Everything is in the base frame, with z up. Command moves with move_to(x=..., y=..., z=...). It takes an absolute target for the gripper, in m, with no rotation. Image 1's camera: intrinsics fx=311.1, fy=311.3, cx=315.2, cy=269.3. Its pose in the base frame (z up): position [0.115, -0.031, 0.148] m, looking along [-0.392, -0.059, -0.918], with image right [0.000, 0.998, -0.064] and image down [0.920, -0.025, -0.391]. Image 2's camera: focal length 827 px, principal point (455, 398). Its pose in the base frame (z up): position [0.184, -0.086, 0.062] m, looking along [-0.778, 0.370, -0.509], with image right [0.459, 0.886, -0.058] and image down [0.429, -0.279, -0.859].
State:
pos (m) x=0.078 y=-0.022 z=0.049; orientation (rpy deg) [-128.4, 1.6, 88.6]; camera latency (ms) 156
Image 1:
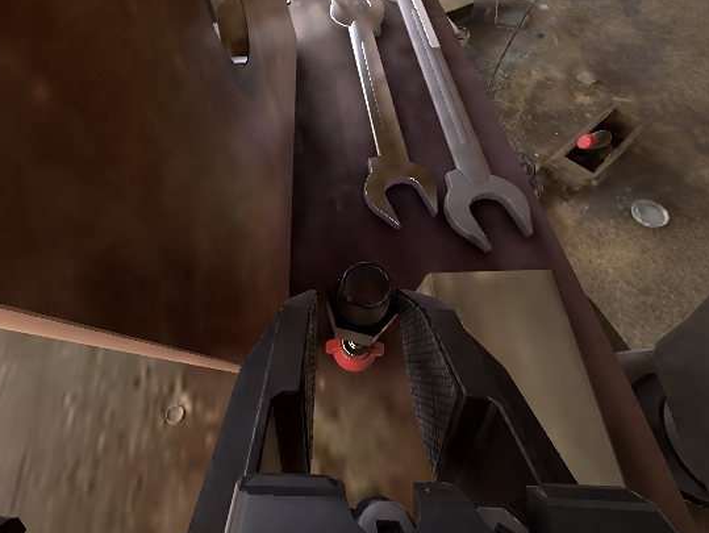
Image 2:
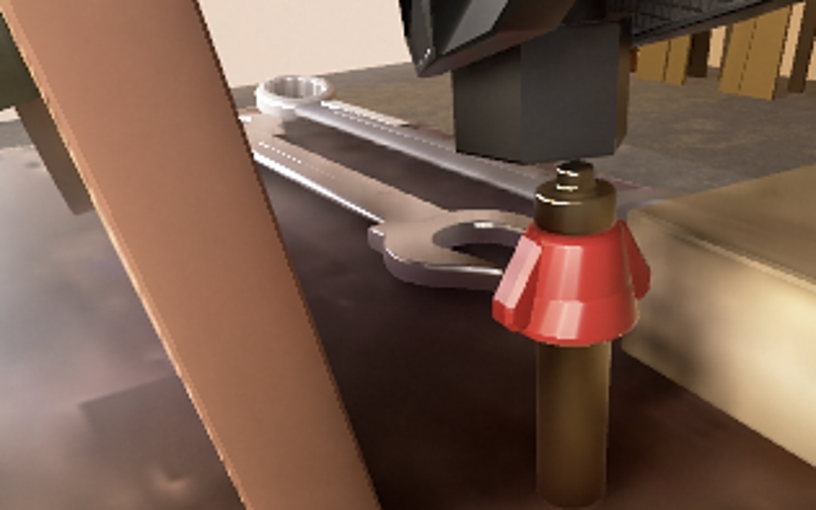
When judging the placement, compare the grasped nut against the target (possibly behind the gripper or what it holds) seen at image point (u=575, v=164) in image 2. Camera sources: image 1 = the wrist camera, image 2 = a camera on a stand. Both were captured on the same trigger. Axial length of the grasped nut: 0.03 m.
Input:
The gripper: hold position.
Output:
move_to(x=0.078, y=-0.022, z=0.049)
